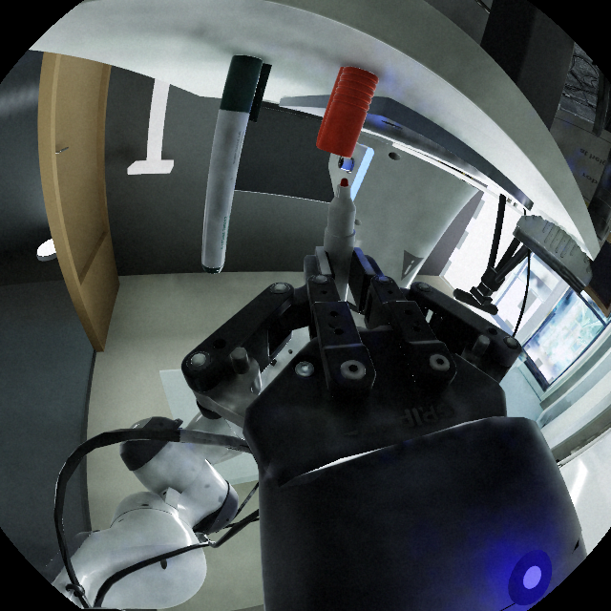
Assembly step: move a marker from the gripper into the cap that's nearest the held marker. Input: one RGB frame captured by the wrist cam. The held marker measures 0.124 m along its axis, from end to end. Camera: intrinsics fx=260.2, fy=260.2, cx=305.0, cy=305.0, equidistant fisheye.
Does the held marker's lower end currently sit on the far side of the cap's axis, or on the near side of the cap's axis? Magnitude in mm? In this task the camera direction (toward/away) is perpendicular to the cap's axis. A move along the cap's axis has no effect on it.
Can't tell exactly from this view: probably between 12.0 mm to the near side and 9.0 mm to the far side. A closer look or another angle would help.

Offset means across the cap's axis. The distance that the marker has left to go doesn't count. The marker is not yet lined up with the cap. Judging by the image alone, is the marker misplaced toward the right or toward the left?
Toward the right

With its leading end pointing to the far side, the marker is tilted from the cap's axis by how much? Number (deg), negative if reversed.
-5

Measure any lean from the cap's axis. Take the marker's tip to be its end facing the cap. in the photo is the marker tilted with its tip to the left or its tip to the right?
left

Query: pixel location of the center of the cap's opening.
(334, 152)

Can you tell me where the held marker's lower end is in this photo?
(344, 178)

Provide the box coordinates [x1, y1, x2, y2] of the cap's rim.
[319, 147, 349, 156]

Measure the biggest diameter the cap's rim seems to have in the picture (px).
31 px

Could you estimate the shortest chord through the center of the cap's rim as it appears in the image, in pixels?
3 px

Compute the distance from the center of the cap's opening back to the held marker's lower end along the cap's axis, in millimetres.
11.7 mm

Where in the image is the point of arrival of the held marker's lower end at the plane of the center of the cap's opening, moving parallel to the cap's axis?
(351, 156)

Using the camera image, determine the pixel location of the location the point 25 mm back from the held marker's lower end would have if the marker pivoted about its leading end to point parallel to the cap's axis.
(330, 221)

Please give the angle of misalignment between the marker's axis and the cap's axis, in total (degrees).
14°
